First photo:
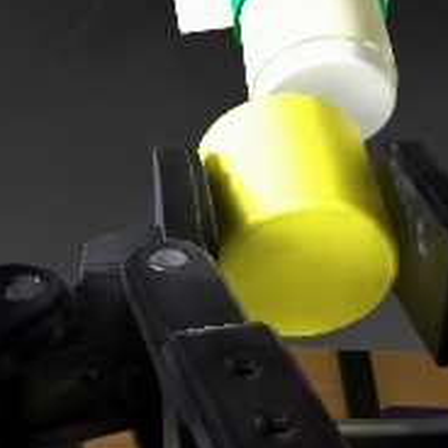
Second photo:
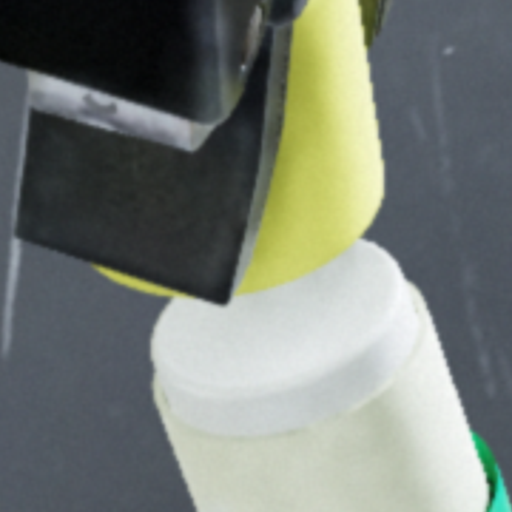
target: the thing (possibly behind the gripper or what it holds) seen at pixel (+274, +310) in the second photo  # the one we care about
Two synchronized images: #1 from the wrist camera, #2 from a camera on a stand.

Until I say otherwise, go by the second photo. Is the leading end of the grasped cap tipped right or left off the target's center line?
Left

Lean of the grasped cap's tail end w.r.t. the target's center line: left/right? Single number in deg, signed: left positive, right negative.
-9

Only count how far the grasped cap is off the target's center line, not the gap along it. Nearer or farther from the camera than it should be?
farther

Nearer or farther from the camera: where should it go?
nearer

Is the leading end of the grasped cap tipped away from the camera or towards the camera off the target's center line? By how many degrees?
Away, 7°

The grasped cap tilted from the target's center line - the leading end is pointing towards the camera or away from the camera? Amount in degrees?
Away, 7°
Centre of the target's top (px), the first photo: (326, 110)
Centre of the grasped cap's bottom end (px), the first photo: (279, 162)
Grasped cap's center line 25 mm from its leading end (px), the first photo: (301, 258)
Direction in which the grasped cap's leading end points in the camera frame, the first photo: [-0.02, -0.63, 0.77]
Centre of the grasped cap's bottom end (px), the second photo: (224, 196)
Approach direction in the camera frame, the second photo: [0.28, 0.79, 0.55]
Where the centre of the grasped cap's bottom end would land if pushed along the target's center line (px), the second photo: (246, 255)
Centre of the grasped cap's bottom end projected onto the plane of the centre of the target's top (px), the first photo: (275, 133)

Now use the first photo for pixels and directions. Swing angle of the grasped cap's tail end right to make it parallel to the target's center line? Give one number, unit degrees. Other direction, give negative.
-4

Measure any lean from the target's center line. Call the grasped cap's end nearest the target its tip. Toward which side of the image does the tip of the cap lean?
Left
